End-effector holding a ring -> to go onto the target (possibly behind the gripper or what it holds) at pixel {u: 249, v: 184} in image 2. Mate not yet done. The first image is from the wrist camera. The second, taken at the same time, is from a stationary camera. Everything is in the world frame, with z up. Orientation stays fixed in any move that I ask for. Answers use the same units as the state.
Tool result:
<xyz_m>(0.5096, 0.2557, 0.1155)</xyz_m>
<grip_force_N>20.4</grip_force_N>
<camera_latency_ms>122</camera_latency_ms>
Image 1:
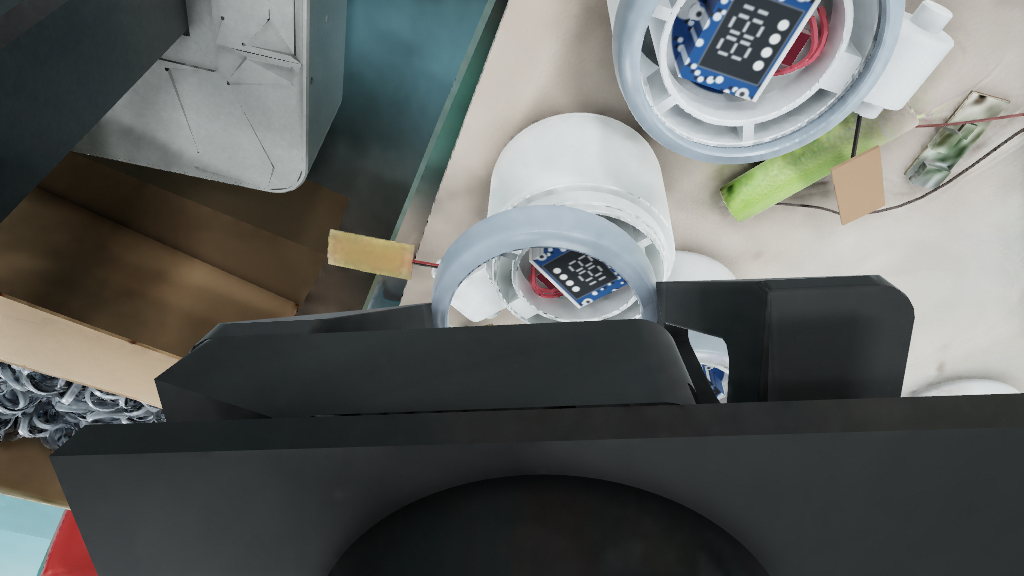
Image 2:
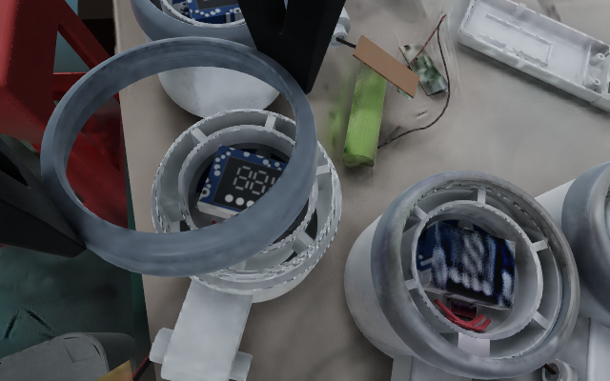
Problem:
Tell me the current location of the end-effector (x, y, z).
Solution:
(0.5096, 0.2557, 0.1155)

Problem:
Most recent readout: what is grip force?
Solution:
20.4 N

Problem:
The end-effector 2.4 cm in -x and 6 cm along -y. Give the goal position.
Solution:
(0.4856, 0.1957, 0.1155)
